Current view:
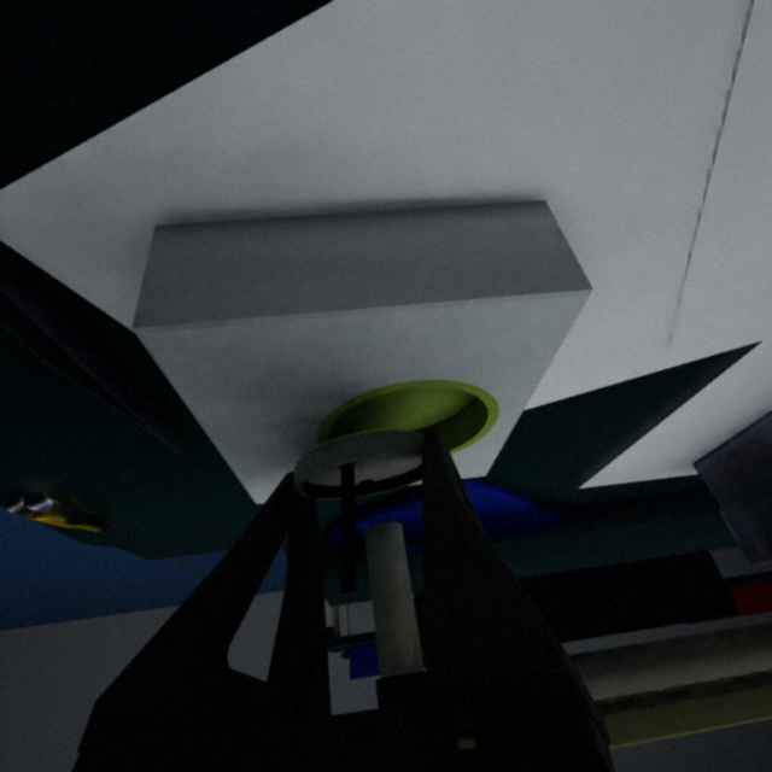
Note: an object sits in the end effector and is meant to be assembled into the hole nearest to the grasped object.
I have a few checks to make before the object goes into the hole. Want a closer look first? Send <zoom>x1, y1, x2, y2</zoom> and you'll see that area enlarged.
<zoom>170, 190, 600, 620</zoom>
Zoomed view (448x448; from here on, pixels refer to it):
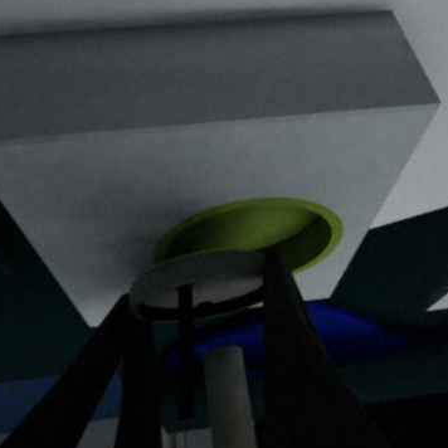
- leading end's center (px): (203, 274)
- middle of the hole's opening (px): (248, 250)
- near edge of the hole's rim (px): (246, 206)
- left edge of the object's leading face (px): (132, 287)
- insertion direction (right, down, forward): [-0.13, -0.83, 0.54]
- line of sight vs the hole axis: 64°
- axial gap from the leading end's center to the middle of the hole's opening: 0.46 cm
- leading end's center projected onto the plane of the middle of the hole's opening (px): (201, 261)
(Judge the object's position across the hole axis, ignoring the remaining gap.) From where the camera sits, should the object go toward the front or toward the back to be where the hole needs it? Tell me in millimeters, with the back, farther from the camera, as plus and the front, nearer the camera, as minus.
-2.5 mm
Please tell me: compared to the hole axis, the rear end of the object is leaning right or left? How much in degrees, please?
2° right
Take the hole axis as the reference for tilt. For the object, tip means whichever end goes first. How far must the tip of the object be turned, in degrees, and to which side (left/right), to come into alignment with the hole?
2 degrees, right
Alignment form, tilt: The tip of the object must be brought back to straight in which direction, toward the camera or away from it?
The tip must be brought back 7° away from the camera.
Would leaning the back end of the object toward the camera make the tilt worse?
No
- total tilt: 7°
